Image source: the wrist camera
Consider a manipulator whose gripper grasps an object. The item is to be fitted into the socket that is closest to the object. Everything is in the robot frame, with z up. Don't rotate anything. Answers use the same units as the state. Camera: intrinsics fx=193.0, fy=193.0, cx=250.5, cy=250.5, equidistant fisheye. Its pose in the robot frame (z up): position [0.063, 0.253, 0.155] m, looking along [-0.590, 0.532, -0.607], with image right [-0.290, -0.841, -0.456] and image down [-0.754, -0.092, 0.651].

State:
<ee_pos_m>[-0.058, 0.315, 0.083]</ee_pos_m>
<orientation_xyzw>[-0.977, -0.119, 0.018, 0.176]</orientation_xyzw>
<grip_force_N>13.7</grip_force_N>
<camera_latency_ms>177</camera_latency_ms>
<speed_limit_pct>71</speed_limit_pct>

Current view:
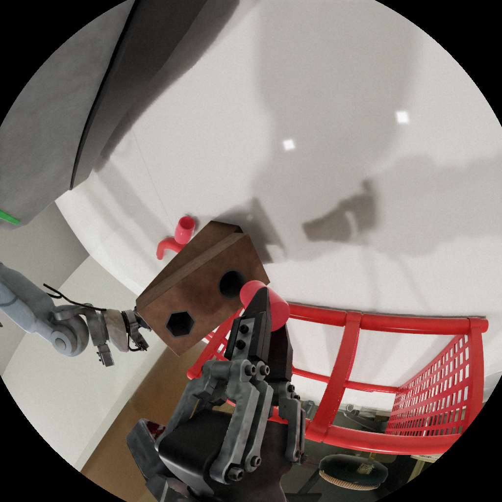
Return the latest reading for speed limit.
71%
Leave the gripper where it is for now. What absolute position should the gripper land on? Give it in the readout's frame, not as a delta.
[-0.058, 0.315, 0.083]
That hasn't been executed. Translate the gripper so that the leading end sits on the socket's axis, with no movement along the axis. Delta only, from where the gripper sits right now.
[-0.001, 0.000, 0.002]
